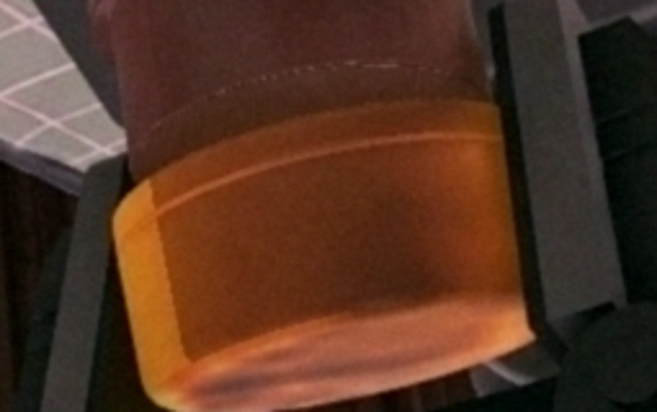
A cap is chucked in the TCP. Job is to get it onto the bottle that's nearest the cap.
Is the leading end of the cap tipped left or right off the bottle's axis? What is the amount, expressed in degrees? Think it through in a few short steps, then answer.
Leading end at (327, 186)
10 mm back along its center line: (350, 290)
If it were straight, that would be at (347, 289)
The difference has a component of 3.0 px right
At about 11.16 px/mm, that's 3.0 / 11.16 = 0.3 mm
Its back end leans asin(0.3 / 10) = 2° that way, so its leading end points left
Answer: Left, 2°

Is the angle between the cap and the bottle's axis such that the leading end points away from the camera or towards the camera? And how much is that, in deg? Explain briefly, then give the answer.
If it were straight, the cap would be seen about 69° from end-on
It's seen about 73° from end-on
Its back end leans 73 - 69 = 4° away from the camera, so its leading end points towards the camera
Answer: Towards, 4°

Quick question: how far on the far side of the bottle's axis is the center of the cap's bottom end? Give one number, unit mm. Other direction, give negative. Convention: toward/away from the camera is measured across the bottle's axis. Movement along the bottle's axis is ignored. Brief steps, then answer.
Leading end at (327, 186), bottle at (314, 150)
Gap along the axis ≈ 3.8 mm
Pushed straight on, it lands at (319, 149)
Its miss has a component of 0.1 px towards the camera
Scale that way ≈ 4.15 px/mm
Offset = 0.1 / 4.15 = 0.0 mm
Answer: 0.0

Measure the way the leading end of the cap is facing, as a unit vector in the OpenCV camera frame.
[-0.21, -0.91, 0.36]
